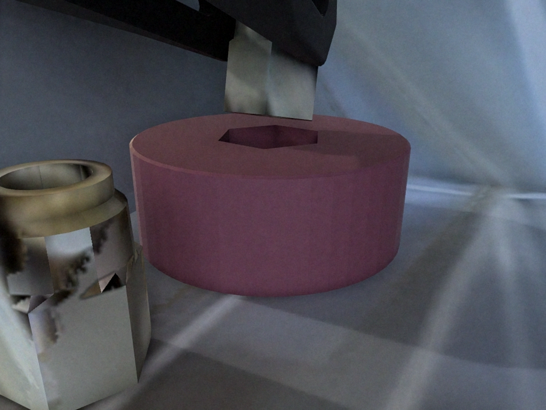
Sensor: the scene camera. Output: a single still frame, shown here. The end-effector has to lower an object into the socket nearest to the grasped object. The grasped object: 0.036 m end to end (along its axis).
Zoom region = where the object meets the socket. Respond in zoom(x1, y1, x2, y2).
zoom(130, 0, 350, 220)
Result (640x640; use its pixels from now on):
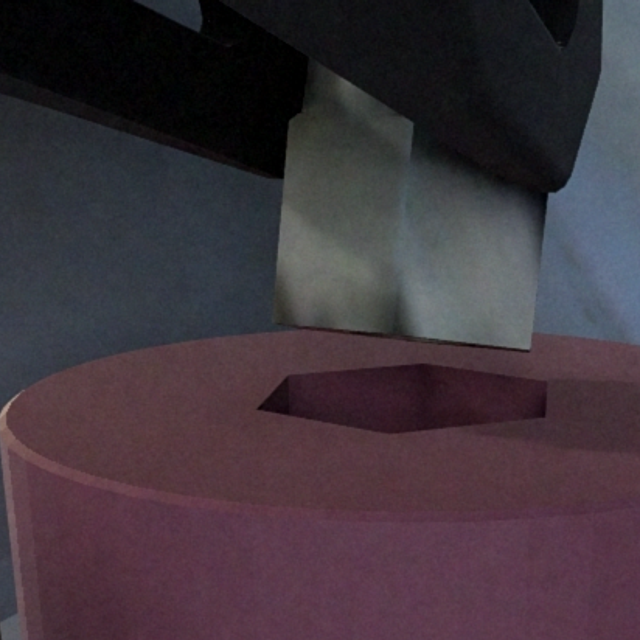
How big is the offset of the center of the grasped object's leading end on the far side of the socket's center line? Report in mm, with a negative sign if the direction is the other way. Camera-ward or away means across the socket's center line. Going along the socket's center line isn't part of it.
0.0
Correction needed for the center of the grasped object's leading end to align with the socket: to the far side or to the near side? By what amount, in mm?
0.0 mm
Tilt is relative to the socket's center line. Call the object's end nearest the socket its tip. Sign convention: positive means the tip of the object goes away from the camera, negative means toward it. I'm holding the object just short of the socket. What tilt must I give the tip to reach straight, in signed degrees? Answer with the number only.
11
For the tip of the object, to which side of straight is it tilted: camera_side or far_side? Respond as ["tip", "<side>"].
["tip", "camera_side"]
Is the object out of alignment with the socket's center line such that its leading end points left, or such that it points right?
Left
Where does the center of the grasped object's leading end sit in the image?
(407, 338)
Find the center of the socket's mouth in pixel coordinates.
(408, 394)
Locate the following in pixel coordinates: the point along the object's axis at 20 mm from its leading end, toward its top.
(426, 141)
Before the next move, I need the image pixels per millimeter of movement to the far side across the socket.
2.1
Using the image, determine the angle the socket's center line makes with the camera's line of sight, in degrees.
77°
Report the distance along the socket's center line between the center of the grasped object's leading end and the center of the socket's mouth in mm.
6.0 mm
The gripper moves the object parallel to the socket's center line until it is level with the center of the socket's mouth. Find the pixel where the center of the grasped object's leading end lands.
(406, 394)
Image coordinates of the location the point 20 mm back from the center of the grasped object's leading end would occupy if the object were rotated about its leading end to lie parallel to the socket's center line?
(407, 137)
